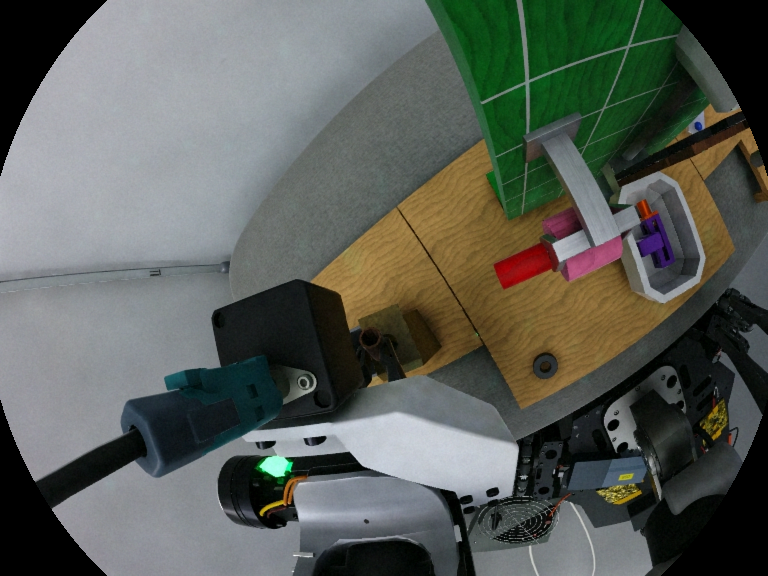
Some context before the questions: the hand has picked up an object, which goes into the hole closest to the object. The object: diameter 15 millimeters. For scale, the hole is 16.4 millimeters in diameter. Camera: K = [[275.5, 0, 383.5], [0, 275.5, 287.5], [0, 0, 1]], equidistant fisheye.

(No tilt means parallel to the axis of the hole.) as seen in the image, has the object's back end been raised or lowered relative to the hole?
it's been raised.
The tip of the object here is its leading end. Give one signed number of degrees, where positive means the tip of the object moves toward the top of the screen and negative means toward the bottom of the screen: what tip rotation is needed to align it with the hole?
2.4
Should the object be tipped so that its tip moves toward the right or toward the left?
Its tip should move toward the left.
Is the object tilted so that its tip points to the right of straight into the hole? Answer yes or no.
yes
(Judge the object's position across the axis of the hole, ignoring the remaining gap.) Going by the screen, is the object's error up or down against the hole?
The error is down on the screen.
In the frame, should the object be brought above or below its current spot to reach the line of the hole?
Above
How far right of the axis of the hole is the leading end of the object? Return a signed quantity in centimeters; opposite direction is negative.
-0.4
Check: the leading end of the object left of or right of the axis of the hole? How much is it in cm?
left, 0.4 cm
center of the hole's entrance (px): (386, 344)
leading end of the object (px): (381, 351)
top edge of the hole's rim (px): (386, 334)
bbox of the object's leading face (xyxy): [371, 342, 391, 361]
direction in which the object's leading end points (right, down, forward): [0.24, 0.52, 0.82]
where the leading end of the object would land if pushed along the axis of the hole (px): (381, 352)
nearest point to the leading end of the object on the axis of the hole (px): (386, 343)
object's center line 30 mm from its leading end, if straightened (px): (372, 339)
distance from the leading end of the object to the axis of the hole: 0.8 cm
